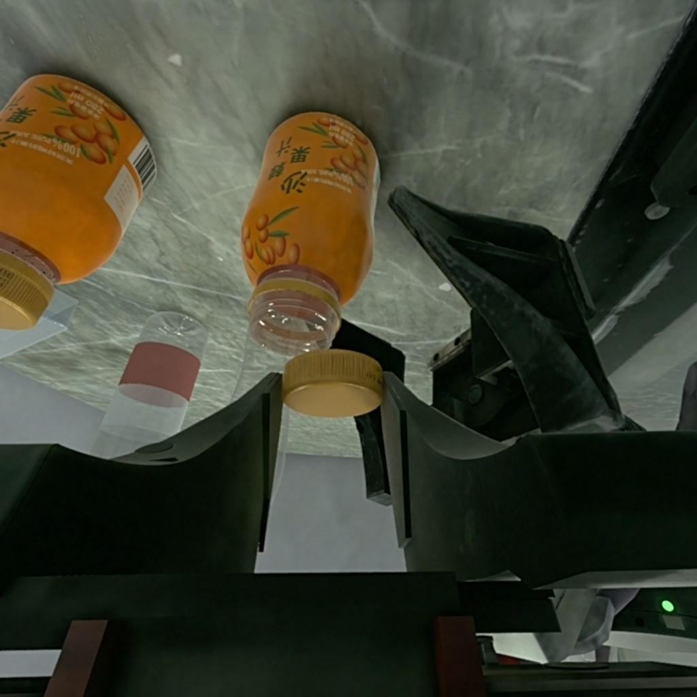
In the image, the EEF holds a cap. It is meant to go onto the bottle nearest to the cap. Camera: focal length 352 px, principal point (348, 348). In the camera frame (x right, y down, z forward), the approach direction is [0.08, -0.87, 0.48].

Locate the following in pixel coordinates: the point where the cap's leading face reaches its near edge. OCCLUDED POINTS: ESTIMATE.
(339, 349)

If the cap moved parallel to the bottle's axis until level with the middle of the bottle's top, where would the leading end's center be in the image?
(335, 346)

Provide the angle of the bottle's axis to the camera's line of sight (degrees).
61

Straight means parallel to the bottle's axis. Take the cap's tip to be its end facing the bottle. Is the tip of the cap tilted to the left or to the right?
The tip is tilted to the left.

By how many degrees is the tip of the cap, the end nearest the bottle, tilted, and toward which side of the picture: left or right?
5° to the left

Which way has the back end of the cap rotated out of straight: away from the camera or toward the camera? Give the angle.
Toward the camera, 2°

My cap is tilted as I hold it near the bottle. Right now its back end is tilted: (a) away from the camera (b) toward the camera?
b

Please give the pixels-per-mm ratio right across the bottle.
2.4

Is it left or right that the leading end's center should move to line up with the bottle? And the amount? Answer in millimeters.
19.4 mm left

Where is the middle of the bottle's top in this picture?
(290, 338)

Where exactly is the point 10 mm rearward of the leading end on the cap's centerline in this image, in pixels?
(332, 395)

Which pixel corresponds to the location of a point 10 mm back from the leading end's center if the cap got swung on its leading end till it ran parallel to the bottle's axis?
(330, 395)
